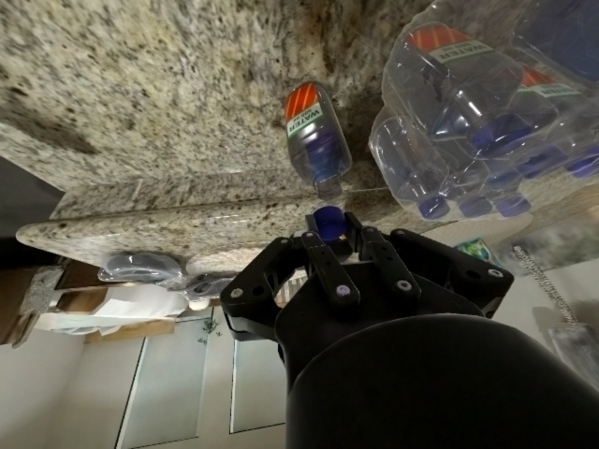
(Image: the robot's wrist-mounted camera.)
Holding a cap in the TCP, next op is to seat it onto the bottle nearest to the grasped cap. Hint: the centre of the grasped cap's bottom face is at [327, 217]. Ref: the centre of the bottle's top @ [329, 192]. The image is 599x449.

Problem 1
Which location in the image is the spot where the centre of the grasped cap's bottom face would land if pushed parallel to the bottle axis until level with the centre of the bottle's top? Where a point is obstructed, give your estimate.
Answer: [322, 195]
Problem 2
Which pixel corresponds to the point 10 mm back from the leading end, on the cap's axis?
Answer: [329, 225]
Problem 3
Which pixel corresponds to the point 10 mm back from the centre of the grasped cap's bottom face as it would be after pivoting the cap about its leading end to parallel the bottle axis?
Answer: [329, 226]
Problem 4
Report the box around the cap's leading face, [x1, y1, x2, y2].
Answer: [311, 205, 343, 227]
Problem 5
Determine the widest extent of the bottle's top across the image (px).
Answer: 25
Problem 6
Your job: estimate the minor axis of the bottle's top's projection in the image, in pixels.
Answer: 15
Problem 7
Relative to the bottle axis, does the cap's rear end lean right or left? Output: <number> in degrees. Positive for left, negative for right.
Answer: 0
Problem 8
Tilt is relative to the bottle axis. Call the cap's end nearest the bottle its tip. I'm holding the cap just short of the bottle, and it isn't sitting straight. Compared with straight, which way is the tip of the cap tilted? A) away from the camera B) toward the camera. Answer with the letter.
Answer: A
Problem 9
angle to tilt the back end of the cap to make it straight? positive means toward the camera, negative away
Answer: -10°
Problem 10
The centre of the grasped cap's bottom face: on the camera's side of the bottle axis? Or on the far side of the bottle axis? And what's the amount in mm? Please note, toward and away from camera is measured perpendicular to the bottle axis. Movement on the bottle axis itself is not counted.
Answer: 0.4 mm to the far side
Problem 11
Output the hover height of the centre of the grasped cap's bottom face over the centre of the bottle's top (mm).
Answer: 26.7
